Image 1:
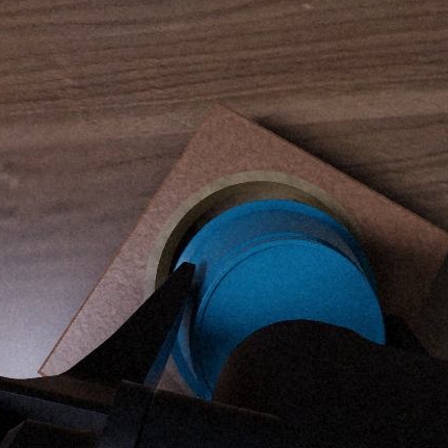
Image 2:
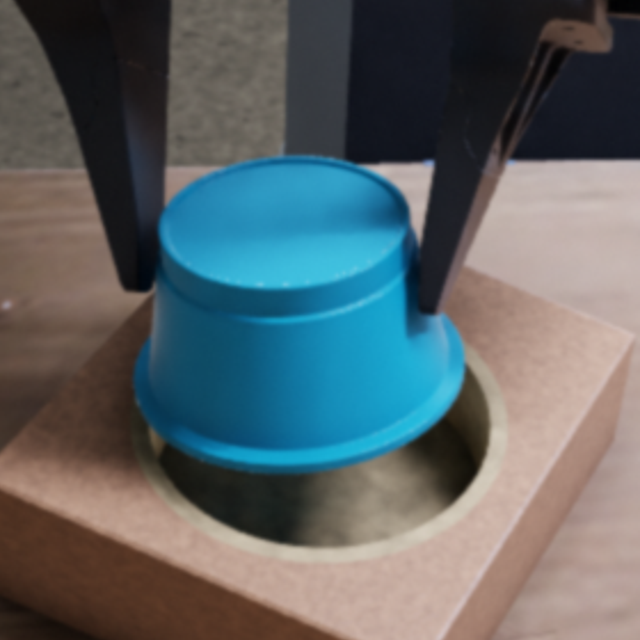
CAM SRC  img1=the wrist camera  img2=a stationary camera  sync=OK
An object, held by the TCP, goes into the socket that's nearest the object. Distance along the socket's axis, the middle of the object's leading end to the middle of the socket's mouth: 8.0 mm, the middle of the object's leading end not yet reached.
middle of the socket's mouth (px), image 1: [260, 285]
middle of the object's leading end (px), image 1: [273, 307]
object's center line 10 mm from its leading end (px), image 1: [276, 313]
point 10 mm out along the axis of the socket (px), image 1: [259, 285]
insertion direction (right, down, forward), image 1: [0.00, 0.35, 0.94]
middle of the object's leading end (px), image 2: [302, 371]
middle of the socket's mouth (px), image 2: [323, 417]
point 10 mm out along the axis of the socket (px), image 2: [325, 388]
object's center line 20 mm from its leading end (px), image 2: [294, 301]
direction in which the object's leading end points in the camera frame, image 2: [-0.07, 0.79, 0.61]
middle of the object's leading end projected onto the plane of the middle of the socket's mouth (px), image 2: [301, 394]
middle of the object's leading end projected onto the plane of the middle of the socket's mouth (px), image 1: [273, 306]

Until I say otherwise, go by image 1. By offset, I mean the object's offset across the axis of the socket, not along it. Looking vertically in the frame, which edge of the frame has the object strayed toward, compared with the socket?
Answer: The bottom edge

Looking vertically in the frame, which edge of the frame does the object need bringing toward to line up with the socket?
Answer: The top edge

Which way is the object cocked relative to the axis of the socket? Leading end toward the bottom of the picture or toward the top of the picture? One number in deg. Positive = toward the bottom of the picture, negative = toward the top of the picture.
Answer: -10.0

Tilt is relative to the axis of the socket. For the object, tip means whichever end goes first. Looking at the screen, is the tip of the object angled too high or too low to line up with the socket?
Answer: Too high

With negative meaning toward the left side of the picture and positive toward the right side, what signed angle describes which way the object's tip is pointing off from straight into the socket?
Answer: -6.1°

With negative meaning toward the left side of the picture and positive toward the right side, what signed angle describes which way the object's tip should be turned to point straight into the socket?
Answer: +6.1°

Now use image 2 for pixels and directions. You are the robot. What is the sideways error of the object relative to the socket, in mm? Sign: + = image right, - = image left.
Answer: -5.3 mm

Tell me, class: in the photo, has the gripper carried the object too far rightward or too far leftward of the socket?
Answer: It has carried it too far leftward.
